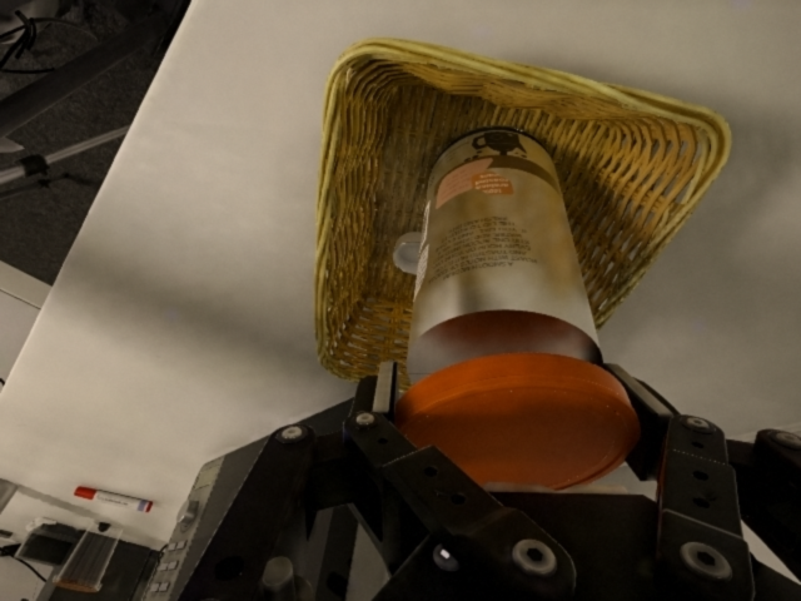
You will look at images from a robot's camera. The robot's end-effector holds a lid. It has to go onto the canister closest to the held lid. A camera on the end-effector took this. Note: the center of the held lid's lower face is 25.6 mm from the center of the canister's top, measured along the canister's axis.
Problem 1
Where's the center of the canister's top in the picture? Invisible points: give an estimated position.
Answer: [500, 372]
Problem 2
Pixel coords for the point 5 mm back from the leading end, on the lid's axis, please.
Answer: [507, 440]
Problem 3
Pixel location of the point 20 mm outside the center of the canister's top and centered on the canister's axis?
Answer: [502, 421]
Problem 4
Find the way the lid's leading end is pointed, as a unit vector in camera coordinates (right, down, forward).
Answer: [0.00, -0.69, 0.72]
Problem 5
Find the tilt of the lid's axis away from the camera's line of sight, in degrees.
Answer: 61°
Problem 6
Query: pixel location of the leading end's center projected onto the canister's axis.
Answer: [503, 436]
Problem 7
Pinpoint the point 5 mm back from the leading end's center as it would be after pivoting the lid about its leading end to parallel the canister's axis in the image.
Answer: [505, 440]
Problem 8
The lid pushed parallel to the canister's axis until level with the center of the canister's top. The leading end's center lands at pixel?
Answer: [501, 361]
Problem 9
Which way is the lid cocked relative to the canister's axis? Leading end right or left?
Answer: Left
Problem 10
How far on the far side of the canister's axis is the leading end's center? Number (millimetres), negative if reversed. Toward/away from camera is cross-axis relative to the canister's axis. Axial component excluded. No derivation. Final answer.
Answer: -7.5
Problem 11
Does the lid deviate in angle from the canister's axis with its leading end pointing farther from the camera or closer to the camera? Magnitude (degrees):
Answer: Farther, 3°
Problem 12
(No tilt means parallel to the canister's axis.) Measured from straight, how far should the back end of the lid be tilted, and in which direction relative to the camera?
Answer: 3°, away from the camera
